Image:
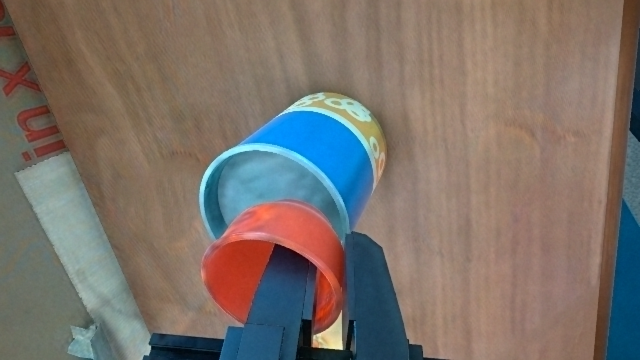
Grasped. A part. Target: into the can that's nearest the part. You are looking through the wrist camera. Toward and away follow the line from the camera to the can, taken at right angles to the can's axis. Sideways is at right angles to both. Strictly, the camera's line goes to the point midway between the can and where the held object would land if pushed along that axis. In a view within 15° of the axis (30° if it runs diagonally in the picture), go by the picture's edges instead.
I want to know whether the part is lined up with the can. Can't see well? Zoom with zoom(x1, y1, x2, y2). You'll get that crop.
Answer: zoom(140, 0, 480, 340)
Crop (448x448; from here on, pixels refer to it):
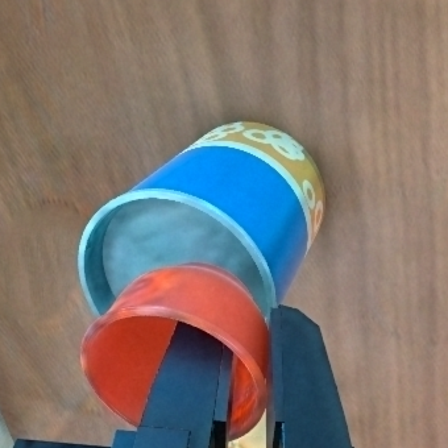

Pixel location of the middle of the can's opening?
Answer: (170, 291)

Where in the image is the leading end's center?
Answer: (206, 299)

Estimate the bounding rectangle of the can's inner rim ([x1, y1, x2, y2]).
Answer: [83, 199, 265, 372]

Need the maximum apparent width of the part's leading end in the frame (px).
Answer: 100

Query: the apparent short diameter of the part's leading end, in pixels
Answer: 73

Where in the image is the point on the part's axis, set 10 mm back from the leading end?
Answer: (196, 323)

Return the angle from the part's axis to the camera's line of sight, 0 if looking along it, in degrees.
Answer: 44

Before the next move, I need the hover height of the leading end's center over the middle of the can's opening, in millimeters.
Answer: 3.2

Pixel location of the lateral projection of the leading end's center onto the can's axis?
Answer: (166, 297)

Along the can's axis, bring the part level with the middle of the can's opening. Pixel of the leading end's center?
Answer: (210, 293)

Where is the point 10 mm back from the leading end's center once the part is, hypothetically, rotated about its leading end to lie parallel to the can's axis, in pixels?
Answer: (192, 318)

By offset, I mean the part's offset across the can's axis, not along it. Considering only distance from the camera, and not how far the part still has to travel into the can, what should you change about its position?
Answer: Move it farther from the camera

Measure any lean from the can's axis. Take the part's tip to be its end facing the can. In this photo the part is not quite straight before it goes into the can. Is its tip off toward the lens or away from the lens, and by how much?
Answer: Toward the lens, 3°

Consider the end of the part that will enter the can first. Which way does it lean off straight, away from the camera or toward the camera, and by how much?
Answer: Toward the camera, 3°

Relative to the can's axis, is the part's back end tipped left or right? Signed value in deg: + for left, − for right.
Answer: -8
